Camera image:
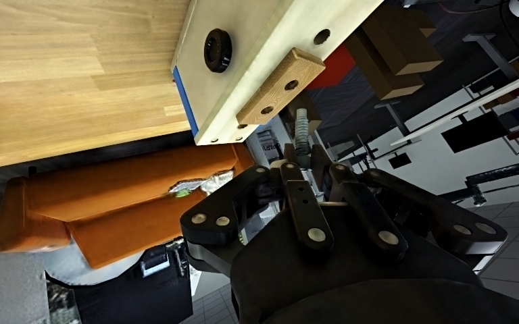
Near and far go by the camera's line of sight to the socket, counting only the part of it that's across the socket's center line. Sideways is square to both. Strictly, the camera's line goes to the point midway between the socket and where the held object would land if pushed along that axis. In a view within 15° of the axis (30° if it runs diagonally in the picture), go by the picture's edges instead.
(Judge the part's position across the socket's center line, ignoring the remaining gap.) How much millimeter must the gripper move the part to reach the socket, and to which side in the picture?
2 mm to the right
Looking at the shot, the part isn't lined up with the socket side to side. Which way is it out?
Left
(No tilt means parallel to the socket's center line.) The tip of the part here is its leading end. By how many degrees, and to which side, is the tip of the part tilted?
24° to the right
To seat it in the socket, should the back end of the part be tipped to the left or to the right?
right
